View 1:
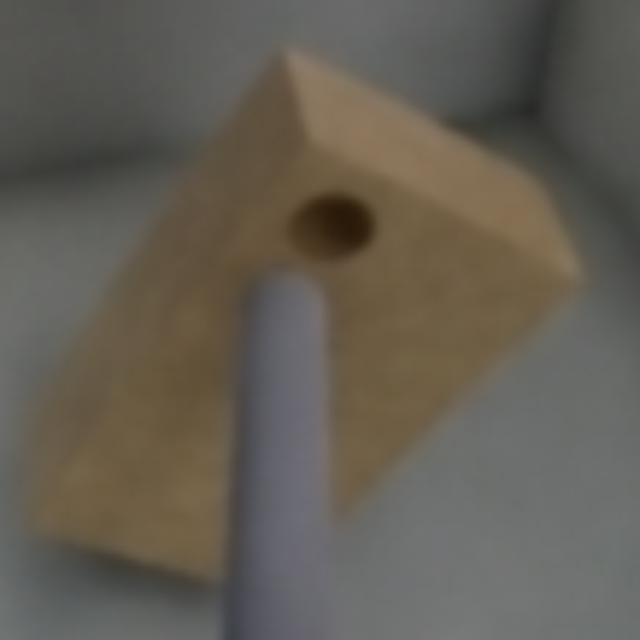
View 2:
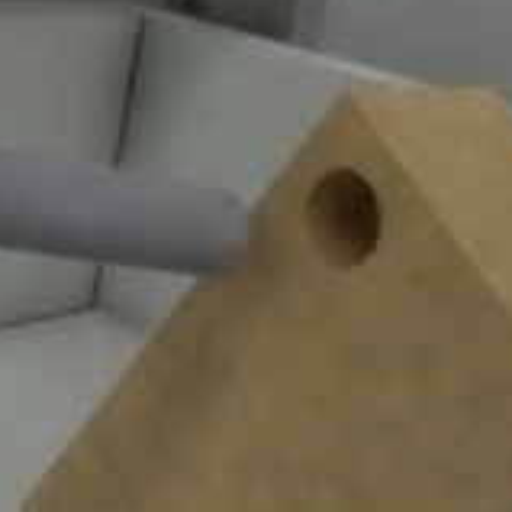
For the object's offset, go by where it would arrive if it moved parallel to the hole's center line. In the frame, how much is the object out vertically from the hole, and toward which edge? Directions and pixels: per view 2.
1.1 mm, toward the bottom edge

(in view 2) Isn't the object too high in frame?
No

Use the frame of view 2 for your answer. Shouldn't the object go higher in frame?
Yes

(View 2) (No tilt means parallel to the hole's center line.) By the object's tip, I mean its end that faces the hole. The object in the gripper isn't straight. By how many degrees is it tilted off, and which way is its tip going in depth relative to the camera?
4.4°, tip toward the camera

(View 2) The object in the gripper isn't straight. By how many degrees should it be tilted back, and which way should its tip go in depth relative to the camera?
4.4°, tip away from the camera

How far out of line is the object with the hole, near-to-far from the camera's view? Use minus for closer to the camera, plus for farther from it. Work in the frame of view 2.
+9.0 mm

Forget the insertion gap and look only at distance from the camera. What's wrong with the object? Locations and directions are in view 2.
Too far from the camera.

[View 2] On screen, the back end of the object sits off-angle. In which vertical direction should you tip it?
Down

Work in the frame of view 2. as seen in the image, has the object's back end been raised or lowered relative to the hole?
it's been raised.
